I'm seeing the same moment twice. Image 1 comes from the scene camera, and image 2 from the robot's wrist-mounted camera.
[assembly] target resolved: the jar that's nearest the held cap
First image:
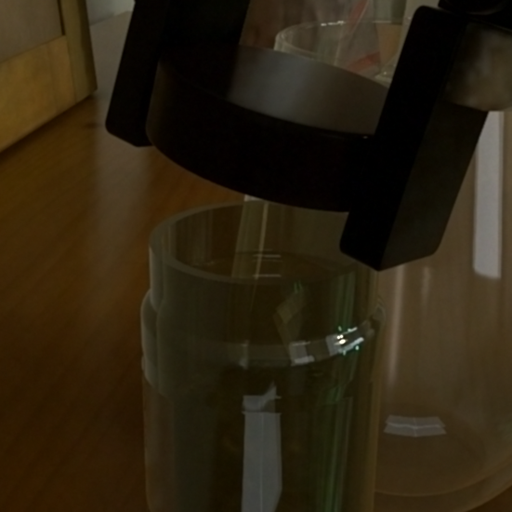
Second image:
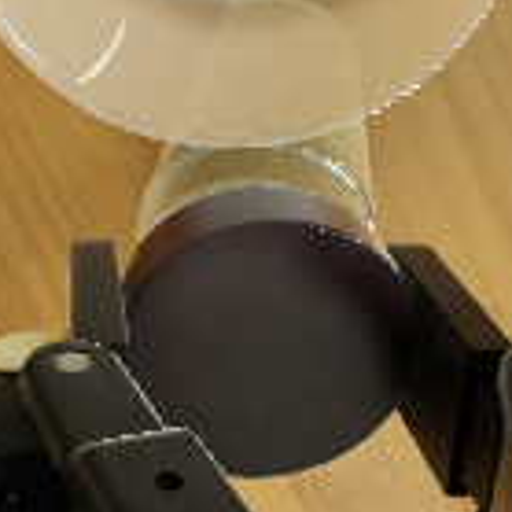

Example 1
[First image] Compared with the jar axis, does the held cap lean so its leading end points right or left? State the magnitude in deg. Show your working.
Leading end at (280, 154)
10 mm back along its center line: (294, 96)
If it were straight, that would be at (281, 94)
The difference has a component of 13.2 px right
At about 6.26 px/mm, that's 13.2 / 6.26 = 2.1 mm
Its back end leans asin(2.1 / 10) = 12° that way, so its leading end points left
Answer: left, 12°

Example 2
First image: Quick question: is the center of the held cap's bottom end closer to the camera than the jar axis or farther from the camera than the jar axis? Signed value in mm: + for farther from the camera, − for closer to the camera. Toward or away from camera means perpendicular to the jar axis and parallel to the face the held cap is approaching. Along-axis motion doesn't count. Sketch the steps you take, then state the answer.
The first image: leading end at (280, 154), jar at (266, 237)
The second image: leading end at (253, 315), jar at (252, 278)
Let g be the gap along the axis, d the offset away from the first image's camera, and s the offset to the right in the first image
s ≈ 2.0 mm
In the first image it looks 13.6 mm out along the axis: 0.93 g + 0.36 d = 13.6
In the second image it looks 5.6 mm out along the axis: 0.56 g - 0.67 d - 0.48 s = 5.6
Solving: g = 13.9 mm, d = 1.8 mm
Answer: +1.8

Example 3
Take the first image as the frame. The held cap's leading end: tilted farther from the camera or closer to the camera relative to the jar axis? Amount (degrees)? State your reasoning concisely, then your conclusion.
If it were straight, the held cap would be seen about 74° from end-on
It's seen about 72° from end-on
Its back end leans 74 - 72 = 2° closer to the camera, so its leading end points farther from the camera
Answer: farther, 2°

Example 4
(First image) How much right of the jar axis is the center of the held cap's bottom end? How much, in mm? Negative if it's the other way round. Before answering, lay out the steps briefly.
Leading end at (280, 154), jar at (266, 237)
Gap along the axis ≈ 13.9 mm
Pushed straight on, it lands at (278, 234)
Its miss has a component of 12.0 px right
Scale that way ≈ 5.97 px/mm
Offset = 12.0 / 5.97 = 2.0 mm
Answer: +2.0

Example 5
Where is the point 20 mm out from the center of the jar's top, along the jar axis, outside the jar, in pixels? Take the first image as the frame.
(268, 120)

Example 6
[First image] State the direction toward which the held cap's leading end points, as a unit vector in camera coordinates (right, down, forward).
[-0.25, 0.90, 0.37]

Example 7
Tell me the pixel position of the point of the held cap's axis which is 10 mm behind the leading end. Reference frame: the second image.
(264, 351)

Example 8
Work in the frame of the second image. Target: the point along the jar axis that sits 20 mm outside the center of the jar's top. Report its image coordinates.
(246, 353)

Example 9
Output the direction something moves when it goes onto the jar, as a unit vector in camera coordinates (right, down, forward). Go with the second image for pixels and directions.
[0.17, -0.49, 0.85]

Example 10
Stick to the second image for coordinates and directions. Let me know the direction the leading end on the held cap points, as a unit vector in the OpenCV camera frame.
[-0.03, -0.42, 0.91]

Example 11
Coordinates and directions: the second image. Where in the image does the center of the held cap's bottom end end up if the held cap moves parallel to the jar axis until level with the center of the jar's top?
(257, 265)

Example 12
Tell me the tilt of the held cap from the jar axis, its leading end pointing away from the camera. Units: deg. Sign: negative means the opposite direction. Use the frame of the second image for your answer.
+5

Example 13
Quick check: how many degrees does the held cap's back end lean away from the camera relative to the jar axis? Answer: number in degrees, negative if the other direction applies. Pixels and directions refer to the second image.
-5

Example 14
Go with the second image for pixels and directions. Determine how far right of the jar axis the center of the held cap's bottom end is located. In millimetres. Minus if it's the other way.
+0.6
